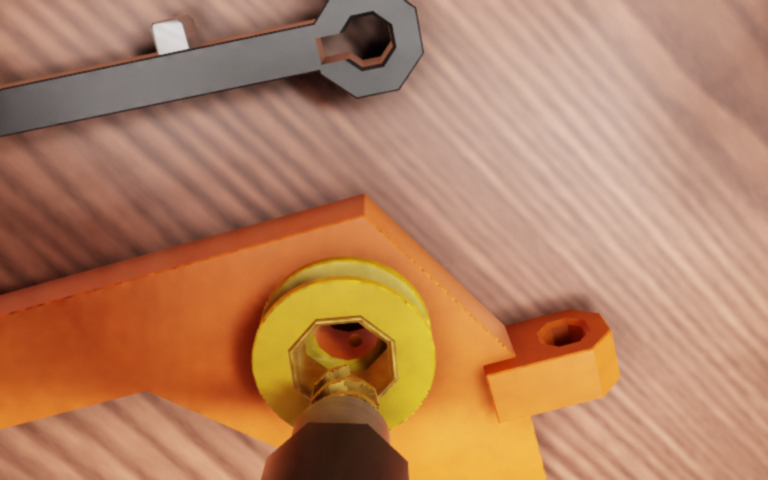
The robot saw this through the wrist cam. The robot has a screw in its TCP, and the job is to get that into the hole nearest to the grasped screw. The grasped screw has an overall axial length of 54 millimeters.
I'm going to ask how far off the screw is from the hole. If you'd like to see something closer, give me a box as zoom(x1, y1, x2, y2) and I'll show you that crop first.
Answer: zoom(250, 260, 470, 480)
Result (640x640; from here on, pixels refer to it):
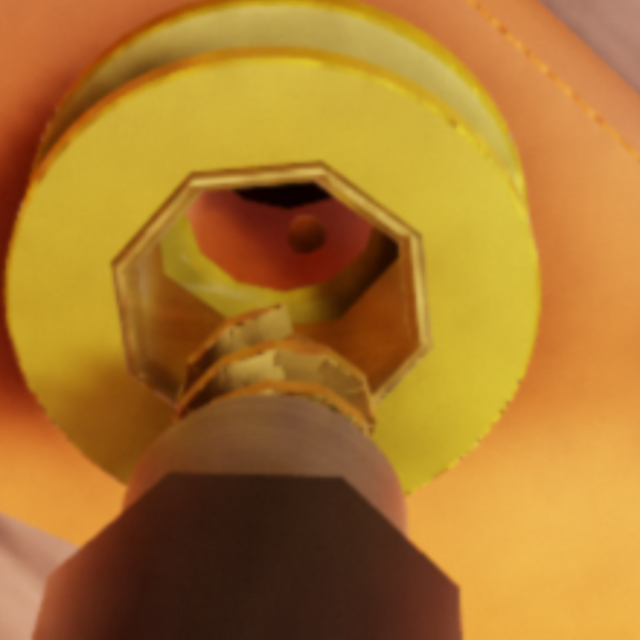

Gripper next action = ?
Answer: Swing the screw's rear end 4° away from the camera, pivoting on its leading end. Shift the screw 4 mm towards the camera. Then slide it straight in.

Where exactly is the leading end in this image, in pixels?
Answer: (277,386)

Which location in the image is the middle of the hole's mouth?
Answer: (272,307)

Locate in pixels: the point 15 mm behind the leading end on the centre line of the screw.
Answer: (265,515)

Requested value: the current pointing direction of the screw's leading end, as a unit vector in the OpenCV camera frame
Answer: [-0.01, -0.28, 0.96]

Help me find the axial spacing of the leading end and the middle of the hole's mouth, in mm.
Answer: 2

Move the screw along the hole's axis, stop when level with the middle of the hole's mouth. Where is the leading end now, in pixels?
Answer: (278,368)

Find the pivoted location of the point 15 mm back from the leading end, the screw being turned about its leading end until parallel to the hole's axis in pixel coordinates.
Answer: (270,532)
